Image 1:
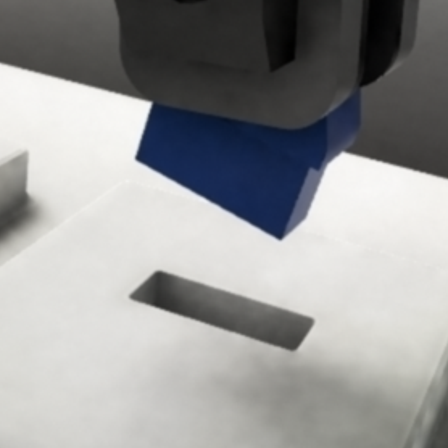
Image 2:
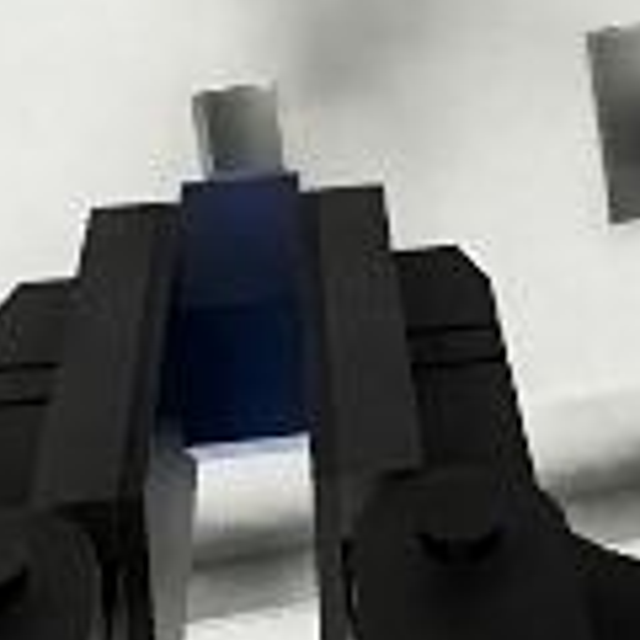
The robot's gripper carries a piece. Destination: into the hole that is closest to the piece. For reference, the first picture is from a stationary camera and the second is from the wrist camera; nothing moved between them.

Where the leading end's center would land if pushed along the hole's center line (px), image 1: [205, 304]
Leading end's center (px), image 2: [252, 280]
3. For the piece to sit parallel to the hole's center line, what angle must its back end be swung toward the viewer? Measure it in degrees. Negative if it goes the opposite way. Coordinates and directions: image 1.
-5
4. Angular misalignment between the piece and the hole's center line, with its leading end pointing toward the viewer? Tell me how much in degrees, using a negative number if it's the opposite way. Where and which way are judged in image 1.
-5
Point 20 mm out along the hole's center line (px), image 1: [245, 139]
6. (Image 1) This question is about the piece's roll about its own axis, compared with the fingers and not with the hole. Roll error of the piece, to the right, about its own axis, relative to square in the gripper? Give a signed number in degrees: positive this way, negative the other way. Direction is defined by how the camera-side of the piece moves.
1
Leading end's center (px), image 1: [220, 188]
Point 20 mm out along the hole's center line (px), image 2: [242, 292]
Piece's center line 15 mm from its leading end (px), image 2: [247, 329]
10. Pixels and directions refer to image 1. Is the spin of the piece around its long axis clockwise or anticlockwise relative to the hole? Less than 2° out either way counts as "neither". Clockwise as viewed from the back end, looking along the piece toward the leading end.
Clockwise
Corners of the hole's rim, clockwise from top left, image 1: [127, 297], [157, 269], [317, 318], [295, 351]
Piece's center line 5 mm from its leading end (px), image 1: [234, 148]
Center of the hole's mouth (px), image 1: [222, 308]
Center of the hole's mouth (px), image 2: [247, 190]
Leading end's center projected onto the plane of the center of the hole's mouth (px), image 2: [255, 210]
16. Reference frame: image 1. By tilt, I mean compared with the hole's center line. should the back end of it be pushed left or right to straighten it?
left
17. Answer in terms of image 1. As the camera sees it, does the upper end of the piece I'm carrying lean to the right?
Yes
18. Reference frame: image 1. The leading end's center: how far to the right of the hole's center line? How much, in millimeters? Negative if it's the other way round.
-2.0
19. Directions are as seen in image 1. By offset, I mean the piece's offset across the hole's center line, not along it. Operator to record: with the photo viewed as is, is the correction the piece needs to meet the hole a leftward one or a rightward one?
Rightward
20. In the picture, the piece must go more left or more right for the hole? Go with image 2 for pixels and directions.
More left
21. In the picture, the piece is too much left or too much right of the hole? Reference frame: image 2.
Too much right
